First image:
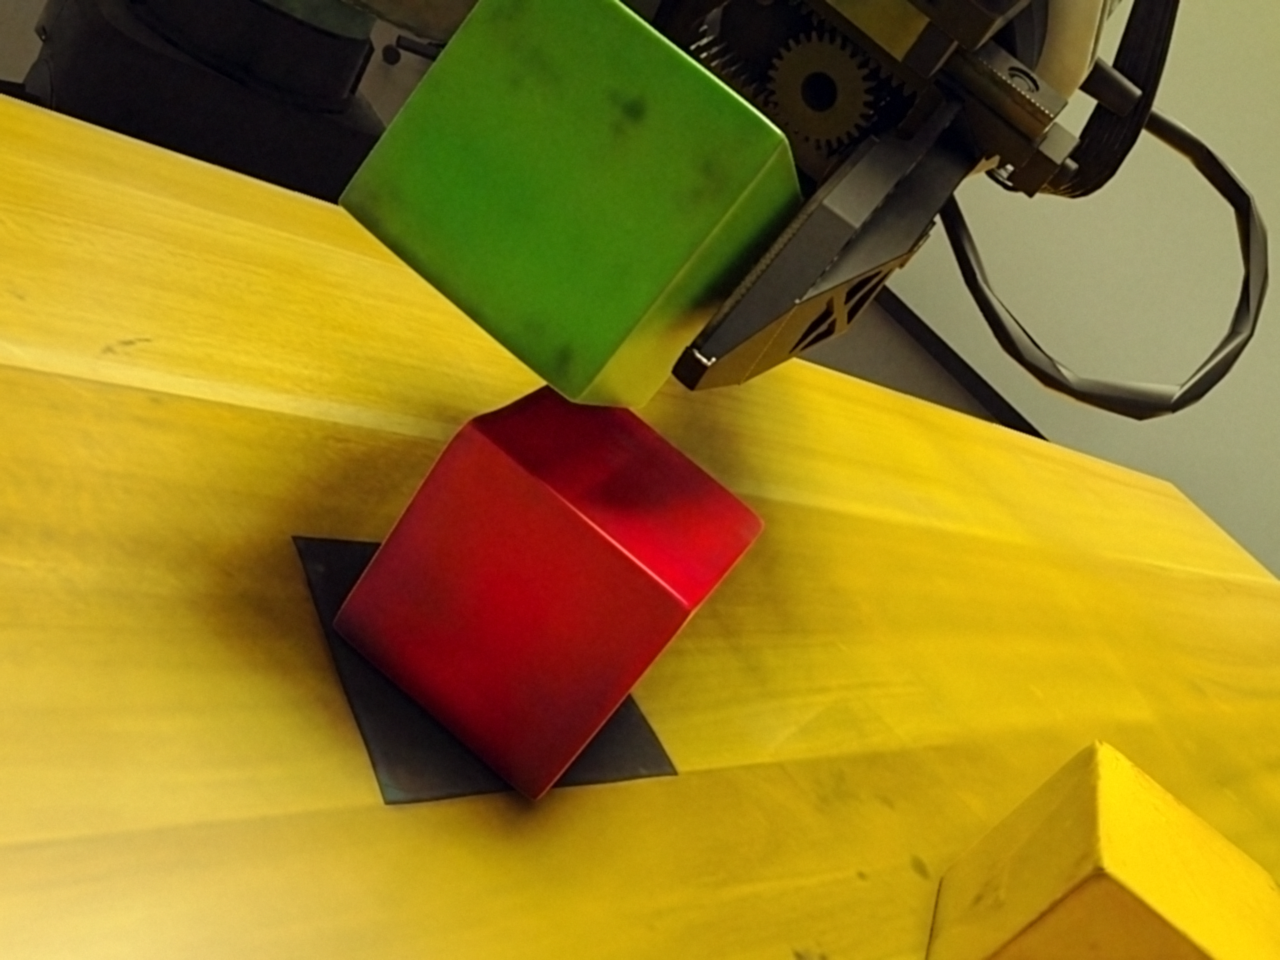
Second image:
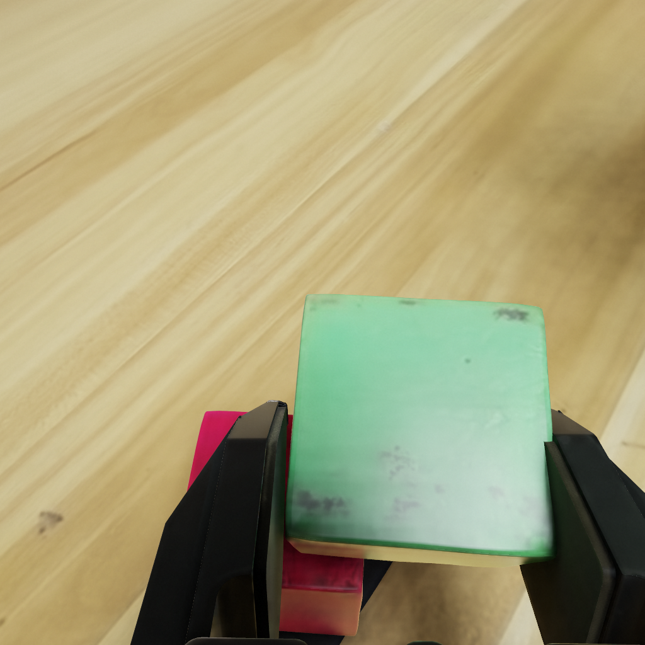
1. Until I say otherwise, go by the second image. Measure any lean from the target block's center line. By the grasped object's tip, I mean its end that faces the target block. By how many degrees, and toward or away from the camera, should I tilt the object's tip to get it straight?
15.1 degrees, toward the camera.

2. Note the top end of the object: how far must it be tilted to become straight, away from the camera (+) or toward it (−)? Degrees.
15.1°

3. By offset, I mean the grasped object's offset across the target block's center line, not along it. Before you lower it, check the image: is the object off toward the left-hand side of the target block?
No

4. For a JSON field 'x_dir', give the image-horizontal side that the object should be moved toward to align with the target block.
left

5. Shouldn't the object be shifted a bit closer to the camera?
Yes

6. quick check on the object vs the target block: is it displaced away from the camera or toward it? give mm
away from the camera, 4.7 mm

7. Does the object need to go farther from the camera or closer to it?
Closer to the camera, by 4.7 mm.

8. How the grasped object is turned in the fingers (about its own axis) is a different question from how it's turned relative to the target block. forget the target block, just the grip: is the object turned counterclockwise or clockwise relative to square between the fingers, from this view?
clockwise
